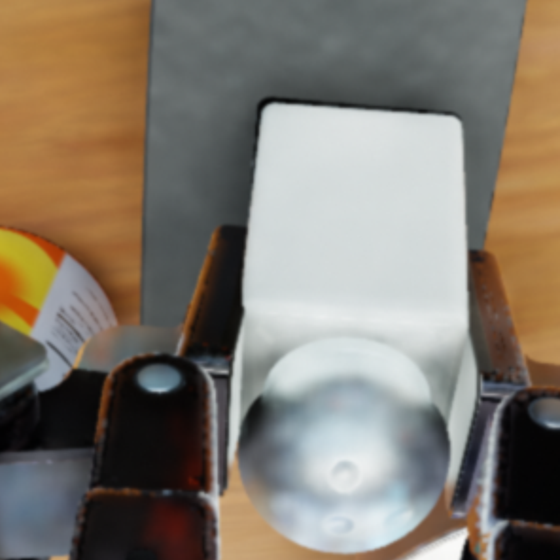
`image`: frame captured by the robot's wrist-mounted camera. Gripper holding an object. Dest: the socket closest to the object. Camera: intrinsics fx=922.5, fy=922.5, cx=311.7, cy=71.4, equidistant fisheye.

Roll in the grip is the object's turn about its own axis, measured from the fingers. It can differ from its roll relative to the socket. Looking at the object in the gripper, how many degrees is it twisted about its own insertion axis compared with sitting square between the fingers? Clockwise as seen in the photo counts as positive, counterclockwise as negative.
-1.7°
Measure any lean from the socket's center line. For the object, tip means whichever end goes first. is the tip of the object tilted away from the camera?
no
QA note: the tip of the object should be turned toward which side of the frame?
Left
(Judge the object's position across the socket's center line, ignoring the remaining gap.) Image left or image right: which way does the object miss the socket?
Image right
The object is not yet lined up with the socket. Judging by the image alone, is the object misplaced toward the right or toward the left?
Toward the right
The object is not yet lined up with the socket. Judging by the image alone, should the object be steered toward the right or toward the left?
Toward the left
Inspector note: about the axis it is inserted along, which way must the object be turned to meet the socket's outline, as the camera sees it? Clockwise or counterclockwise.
clockwise
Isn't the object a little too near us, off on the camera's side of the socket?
Yes
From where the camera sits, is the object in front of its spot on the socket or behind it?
in front
